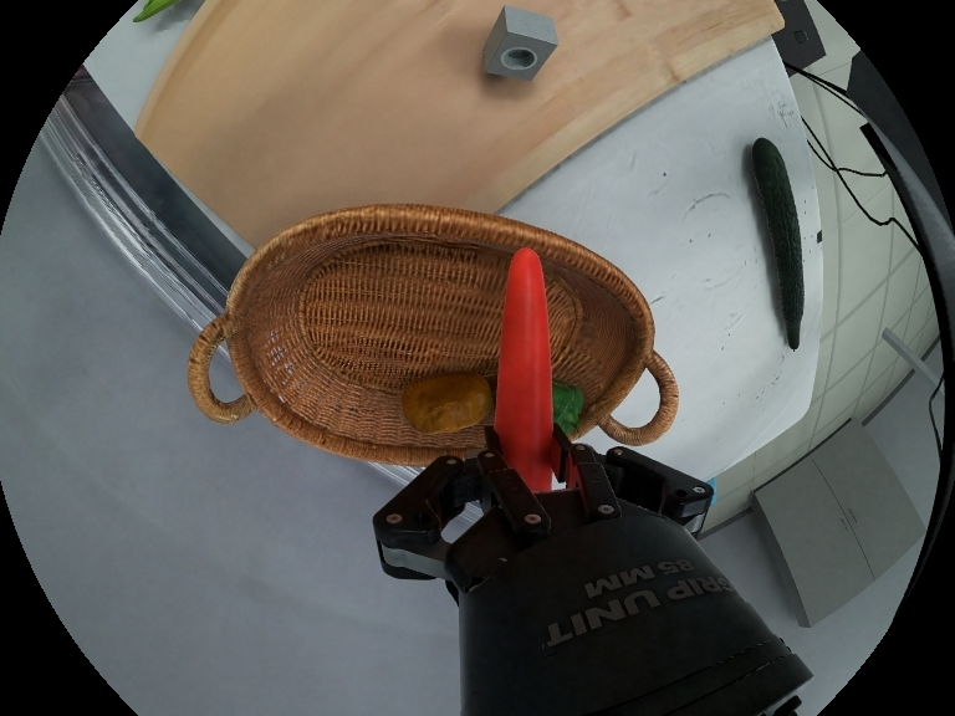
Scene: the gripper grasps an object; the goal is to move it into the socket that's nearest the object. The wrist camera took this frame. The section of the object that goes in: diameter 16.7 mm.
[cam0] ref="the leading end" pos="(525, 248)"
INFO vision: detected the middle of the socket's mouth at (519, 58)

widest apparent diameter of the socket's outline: 31 px
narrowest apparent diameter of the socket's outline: 19 px
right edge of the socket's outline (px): (534, 58)
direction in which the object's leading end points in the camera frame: [-0.04, -0.97, -0.25]
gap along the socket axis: 128.6 mm
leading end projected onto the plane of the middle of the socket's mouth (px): (512, 64)

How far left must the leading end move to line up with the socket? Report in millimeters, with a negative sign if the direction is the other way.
-4.6

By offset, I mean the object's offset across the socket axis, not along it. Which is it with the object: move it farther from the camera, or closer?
Move it closer to the camera, 5.6 mm.

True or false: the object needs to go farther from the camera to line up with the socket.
False

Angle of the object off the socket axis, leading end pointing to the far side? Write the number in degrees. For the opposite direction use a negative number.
-9

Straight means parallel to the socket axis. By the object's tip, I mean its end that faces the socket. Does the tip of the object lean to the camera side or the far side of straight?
It leans to the camera side, by 9°.
